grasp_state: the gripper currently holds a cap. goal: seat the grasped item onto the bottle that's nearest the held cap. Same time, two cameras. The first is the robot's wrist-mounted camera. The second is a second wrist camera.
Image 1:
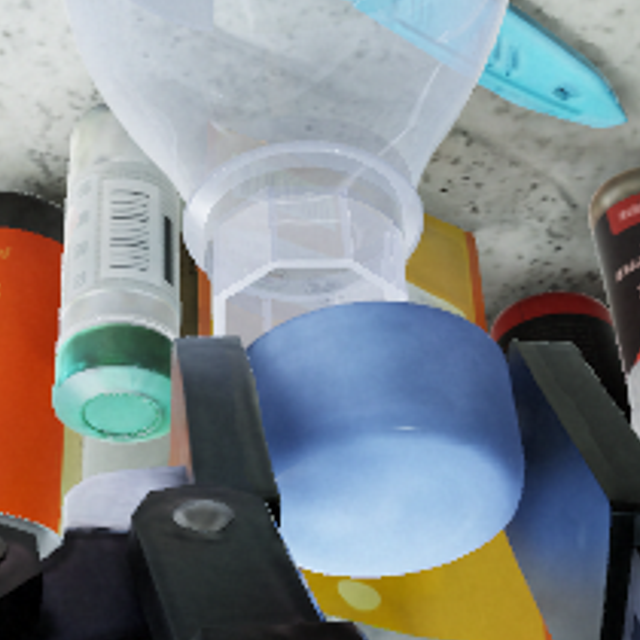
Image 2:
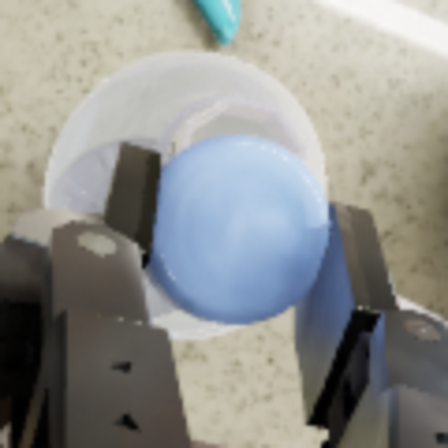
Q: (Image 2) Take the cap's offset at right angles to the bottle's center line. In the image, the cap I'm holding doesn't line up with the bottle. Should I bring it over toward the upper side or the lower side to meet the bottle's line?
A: upper
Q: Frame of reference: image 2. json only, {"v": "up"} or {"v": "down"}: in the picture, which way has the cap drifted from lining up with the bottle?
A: {"v": "down"}
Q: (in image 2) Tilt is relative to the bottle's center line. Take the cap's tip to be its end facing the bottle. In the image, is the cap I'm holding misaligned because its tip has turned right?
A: Yes
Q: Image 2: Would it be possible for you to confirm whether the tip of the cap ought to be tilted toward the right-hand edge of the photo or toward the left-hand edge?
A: It ought to be tilted toward the left-hand edge.
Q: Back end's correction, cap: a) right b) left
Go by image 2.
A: a
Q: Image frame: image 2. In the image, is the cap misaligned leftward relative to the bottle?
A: Yes
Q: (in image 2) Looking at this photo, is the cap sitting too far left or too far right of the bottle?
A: It's sitting too far left.
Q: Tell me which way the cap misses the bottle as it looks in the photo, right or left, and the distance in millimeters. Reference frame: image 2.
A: Left, 7 millimeters
